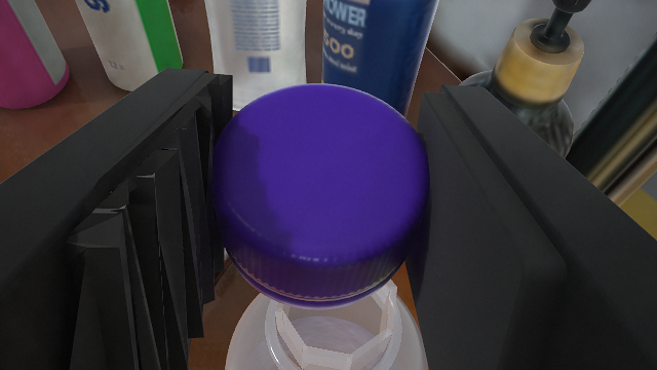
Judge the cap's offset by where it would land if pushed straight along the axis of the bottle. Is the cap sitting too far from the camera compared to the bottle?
Yes

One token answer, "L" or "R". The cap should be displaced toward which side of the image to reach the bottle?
R
